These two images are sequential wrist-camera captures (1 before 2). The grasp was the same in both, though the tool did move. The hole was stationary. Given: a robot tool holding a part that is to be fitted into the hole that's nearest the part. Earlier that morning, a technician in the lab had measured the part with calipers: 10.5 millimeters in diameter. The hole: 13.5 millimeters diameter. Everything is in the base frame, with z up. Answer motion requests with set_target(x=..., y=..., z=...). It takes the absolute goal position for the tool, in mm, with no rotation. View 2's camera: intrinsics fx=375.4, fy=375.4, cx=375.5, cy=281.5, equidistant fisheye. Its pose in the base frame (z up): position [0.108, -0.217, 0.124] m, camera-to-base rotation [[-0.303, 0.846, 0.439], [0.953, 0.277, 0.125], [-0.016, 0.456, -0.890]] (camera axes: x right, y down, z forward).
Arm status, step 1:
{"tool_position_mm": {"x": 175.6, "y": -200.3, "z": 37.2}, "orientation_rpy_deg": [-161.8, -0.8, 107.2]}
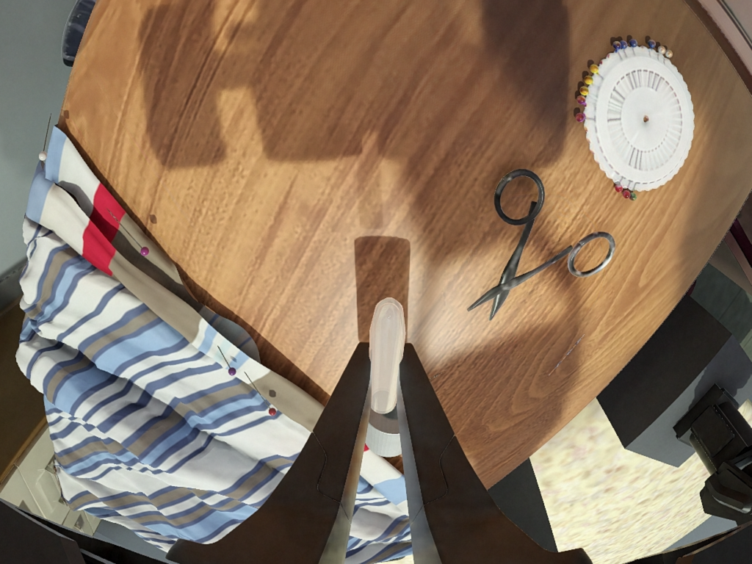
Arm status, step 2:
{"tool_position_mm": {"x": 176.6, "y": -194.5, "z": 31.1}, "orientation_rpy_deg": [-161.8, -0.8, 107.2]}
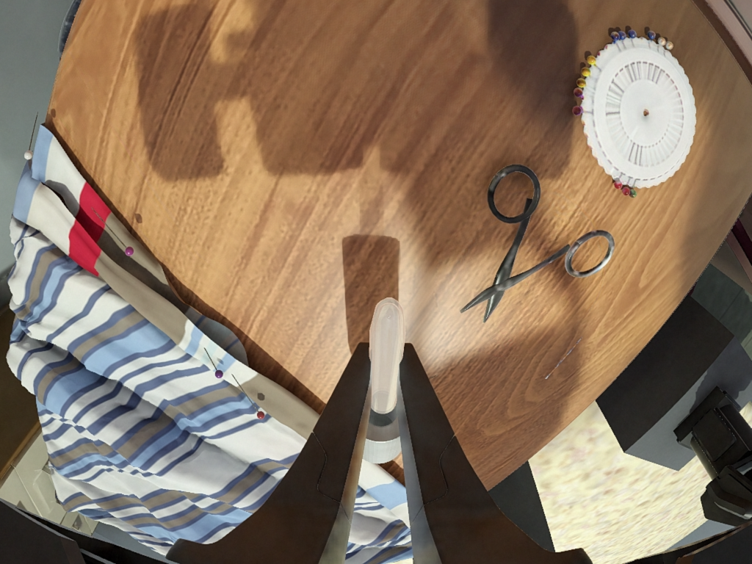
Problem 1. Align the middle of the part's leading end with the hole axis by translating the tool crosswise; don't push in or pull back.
set_target(x=178.2, y=-194.7, z=34.3)
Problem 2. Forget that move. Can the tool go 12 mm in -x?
set_target(x=164.6, y=-194.5, z=31.1)
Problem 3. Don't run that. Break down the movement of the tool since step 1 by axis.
{"x": 1.0, "y": 5.8, "z": -6.1}
